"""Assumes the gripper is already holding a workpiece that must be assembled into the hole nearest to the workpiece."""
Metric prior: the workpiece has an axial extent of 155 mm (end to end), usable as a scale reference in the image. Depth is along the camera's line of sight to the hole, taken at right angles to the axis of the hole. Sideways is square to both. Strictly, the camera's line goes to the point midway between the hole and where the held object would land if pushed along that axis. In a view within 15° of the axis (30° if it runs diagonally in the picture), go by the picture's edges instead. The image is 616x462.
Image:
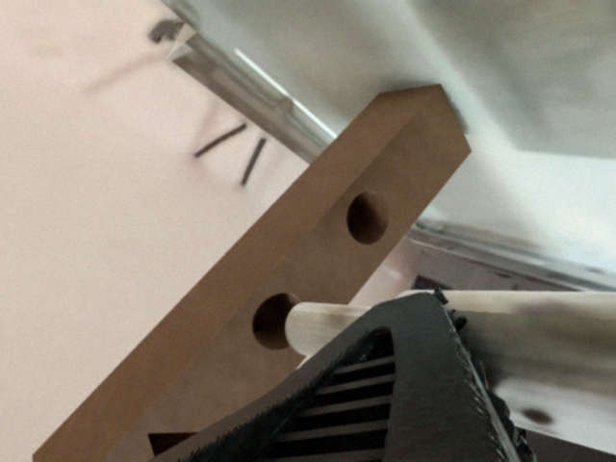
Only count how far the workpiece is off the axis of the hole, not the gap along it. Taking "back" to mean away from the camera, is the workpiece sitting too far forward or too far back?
too far forward
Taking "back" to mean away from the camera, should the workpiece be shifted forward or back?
back
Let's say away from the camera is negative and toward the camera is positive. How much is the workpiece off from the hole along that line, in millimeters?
+9 mm
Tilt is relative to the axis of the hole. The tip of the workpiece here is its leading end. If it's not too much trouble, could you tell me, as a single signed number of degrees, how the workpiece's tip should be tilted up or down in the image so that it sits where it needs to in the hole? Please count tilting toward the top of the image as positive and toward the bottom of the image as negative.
+14°
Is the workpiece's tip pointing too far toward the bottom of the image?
Yes
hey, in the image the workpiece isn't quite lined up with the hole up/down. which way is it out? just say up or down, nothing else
up
